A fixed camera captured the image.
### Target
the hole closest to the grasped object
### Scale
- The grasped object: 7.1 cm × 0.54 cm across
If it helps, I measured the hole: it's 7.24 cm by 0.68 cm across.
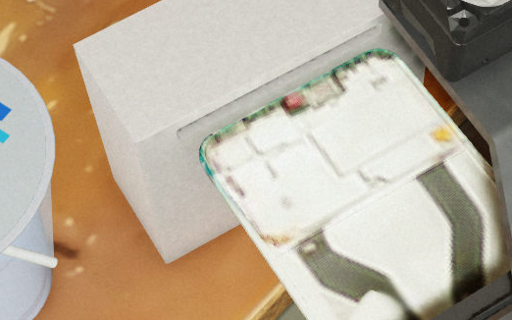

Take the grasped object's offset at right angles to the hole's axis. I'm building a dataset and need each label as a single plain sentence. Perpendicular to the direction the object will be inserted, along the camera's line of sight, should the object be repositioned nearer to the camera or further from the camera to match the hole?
It should be repositioned nearer to the camera.
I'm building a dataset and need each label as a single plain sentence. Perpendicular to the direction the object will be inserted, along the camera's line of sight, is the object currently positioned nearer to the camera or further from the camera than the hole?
It is positioned further from the camera.
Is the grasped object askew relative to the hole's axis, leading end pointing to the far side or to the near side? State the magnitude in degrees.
Far side, 3.6°
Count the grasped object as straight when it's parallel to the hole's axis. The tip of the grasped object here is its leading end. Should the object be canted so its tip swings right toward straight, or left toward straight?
Right
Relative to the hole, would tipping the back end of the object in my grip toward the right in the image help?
No
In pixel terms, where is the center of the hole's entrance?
(281, 81)
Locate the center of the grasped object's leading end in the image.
(289, 95)
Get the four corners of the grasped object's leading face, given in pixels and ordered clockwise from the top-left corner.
(199, 138), (375, 44), (375, 54), (200, 147)
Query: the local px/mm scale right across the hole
3.3
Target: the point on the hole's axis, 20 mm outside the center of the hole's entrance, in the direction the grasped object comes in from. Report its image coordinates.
(316, 129)
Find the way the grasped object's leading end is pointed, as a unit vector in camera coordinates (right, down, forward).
[-0.52, -0.71, 0.47]
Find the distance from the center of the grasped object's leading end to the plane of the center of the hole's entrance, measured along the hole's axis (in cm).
0.10 cm
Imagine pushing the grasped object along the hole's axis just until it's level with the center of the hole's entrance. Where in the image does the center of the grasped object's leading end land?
(288, 92)
